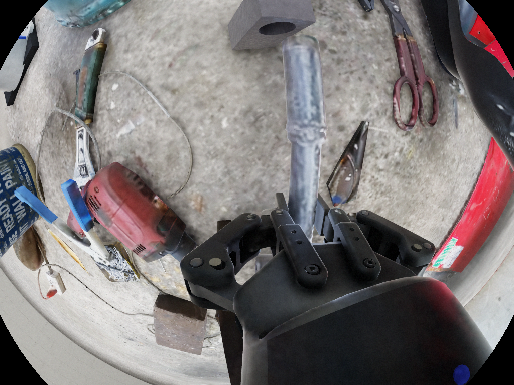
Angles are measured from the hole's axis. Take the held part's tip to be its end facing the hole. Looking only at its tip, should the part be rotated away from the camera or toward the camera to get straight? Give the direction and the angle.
Toward the camera, 13°
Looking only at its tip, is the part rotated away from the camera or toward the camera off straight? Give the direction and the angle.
Away from the camera, 13°
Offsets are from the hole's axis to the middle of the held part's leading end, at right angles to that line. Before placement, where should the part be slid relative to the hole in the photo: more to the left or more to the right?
It should be slid more to the left.
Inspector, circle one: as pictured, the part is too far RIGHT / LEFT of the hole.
Right
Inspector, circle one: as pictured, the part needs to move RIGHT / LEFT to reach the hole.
Left
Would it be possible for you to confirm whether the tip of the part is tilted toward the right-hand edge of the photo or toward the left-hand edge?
It is tilted toward the right-hand edge.
